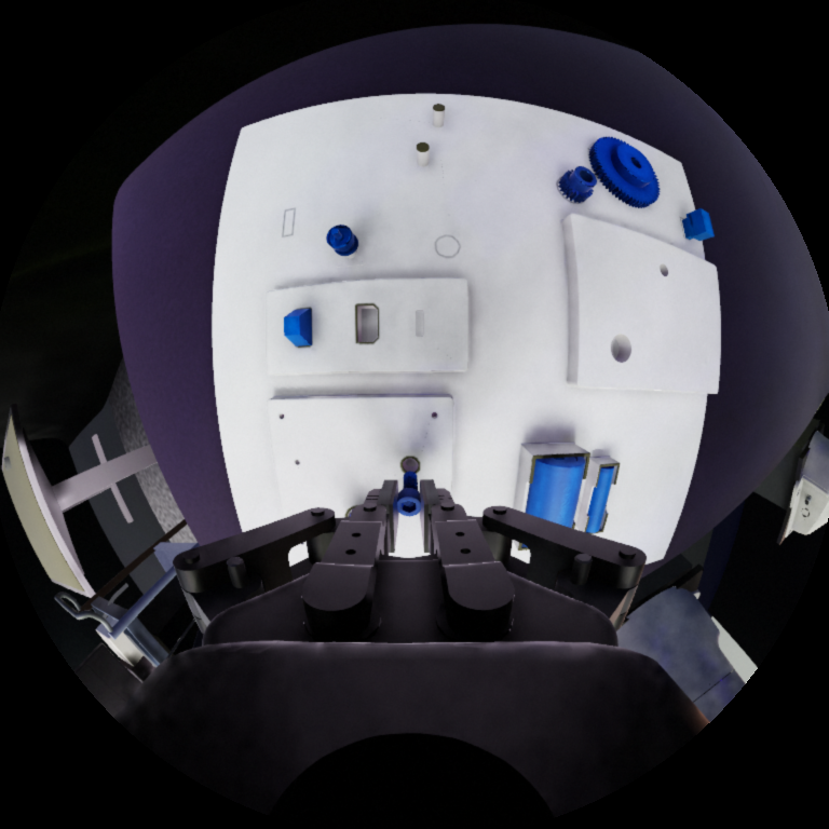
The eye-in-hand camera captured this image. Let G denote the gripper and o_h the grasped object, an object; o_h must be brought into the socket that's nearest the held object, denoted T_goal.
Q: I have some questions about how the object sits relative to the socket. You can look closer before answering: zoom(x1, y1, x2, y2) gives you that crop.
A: zoom(350, 420, 460, 530)
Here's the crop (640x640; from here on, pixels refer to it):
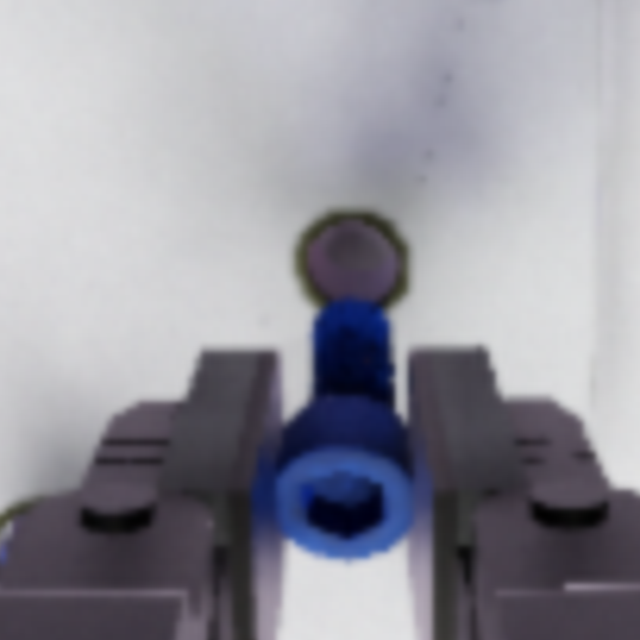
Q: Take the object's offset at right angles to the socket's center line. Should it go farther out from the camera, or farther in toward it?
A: Farther in toward the camera, 5.1 mm.
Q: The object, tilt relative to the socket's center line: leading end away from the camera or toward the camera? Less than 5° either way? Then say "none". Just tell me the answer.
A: toward
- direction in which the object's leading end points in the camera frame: [0.01, -0.34, 0.94]
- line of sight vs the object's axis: 32°
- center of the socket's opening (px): x=353, y=266
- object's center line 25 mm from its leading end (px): x=346, y=483
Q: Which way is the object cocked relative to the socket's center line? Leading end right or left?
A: left
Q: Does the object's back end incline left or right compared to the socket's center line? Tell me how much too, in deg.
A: right, 2°
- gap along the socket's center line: 3.8 mm
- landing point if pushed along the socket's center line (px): x=353, y=313
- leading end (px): x=351, y=329
